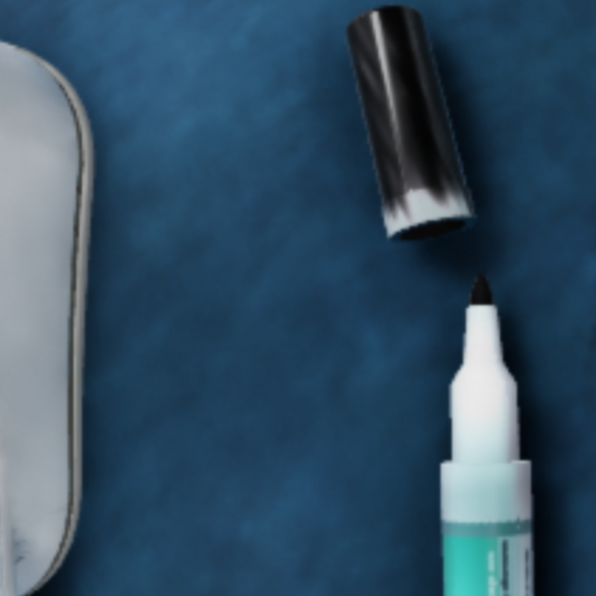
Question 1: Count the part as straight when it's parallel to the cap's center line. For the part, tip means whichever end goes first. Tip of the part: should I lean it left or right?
Left.
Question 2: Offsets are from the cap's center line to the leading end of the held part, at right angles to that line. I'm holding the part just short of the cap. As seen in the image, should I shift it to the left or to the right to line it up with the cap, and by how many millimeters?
To the left, 6.5 mm
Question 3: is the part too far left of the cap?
no
